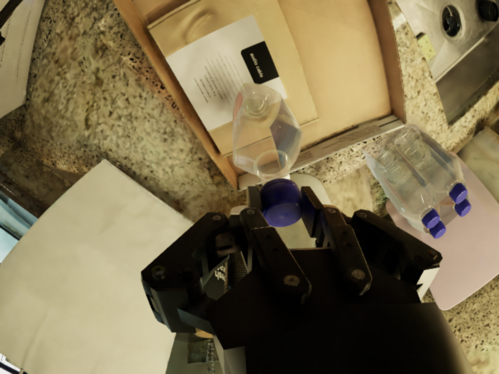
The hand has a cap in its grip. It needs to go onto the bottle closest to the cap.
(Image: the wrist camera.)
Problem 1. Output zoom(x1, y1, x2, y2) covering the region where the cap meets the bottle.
zoom(220, 140, 320, 240)
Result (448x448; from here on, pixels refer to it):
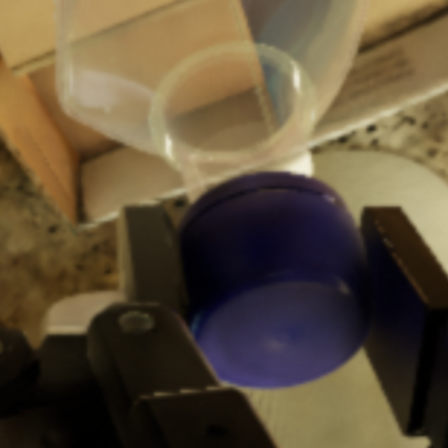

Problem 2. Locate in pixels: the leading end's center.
[263, 235]

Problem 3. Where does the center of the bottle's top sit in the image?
[248, 177]

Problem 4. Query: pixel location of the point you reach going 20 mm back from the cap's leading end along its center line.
[280, 329]

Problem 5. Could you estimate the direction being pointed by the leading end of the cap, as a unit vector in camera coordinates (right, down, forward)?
[-0.05, -0.69, 0.72]

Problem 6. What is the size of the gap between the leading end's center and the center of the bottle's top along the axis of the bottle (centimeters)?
1.5 cm

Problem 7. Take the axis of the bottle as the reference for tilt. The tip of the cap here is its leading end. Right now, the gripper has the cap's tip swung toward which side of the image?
Right
